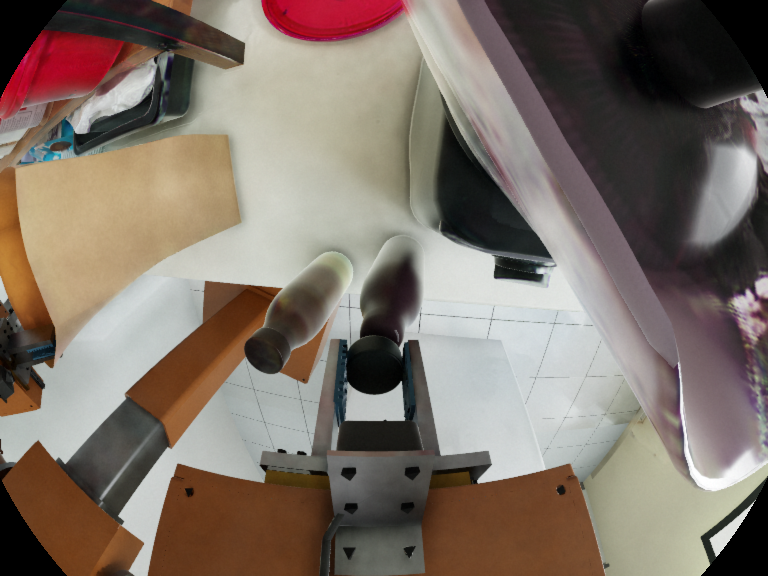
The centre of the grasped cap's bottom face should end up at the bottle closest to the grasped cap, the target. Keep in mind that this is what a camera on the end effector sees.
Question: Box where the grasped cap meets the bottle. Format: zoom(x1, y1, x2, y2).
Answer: zoom(330, 300, 430, 400)
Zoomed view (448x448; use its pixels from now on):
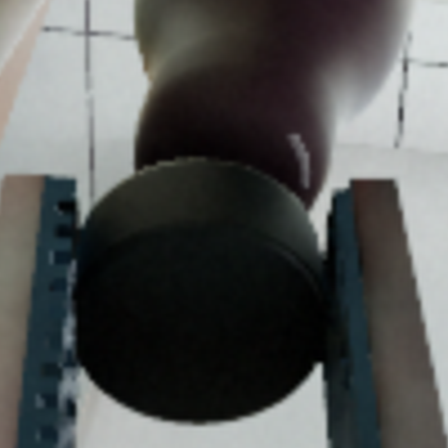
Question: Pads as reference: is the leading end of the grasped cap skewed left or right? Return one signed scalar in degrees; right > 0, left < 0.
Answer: 0
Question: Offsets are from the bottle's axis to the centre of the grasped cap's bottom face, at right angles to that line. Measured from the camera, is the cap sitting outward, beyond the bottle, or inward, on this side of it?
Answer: Outward
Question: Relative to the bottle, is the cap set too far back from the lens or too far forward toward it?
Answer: Too far back from the lens, 7 mm.
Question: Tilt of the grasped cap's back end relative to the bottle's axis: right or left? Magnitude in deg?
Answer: 9 degrees right
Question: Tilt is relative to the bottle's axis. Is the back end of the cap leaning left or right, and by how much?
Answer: Right, 9°
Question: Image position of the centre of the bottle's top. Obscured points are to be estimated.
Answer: (223, 184)
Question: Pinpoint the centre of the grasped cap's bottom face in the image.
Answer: (198, 260)
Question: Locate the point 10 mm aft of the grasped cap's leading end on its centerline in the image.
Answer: (198, 308)
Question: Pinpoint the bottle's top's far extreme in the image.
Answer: (206, 246)
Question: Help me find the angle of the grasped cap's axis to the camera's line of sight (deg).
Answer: 36
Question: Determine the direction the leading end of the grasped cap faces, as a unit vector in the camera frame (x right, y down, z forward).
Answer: [-0.04, -0.38, 0.92]
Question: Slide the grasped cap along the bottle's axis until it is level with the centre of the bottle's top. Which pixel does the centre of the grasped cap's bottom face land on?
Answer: (208, 223)
